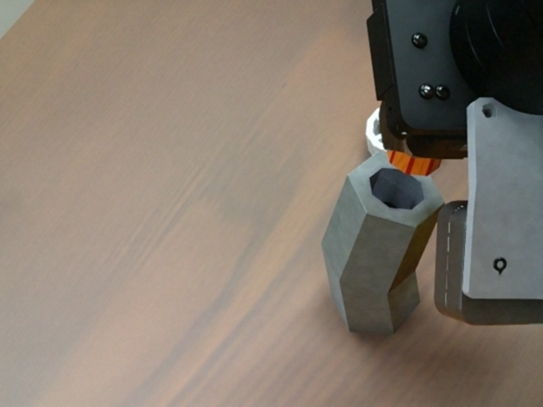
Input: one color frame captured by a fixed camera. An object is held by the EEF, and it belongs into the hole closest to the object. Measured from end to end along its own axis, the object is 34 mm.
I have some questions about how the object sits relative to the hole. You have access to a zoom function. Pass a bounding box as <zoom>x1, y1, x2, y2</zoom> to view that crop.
<zoom>340, 130, 460, 250</zoom>
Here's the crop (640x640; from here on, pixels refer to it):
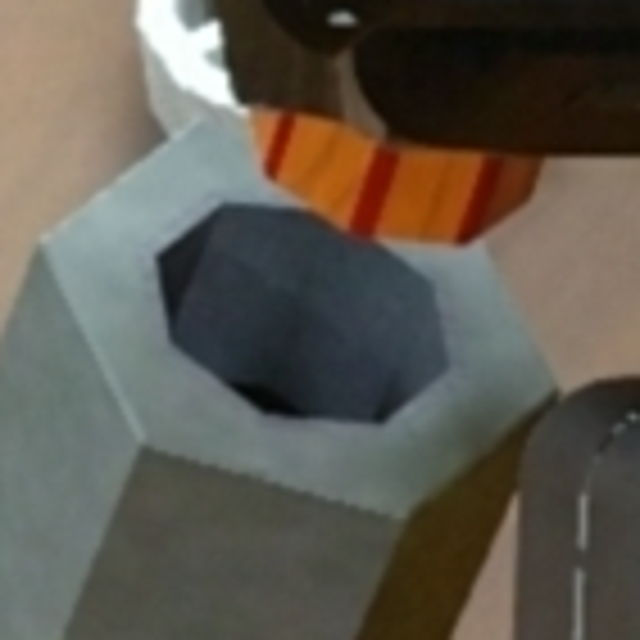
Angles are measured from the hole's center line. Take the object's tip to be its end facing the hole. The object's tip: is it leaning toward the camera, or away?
toward
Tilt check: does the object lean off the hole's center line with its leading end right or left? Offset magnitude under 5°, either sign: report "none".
none
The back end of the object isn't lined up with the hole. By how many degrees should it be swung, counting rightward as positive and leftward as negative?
+3°
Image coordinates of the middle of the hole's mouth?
[302, 312]
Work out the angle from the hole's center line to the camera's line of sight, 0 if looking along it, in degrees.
47°
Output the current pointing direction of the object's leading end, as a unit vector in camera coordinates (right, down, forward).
[-0.22, 0.75, 0.63]
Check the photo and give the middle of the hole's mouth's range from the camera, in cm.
83.3 cm
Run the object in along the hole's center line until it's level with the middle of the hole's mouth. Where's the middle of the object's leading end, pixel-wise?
[312, 331]
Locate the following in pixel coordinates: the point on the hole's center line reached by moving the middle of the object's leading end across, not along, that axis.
[375, 136]
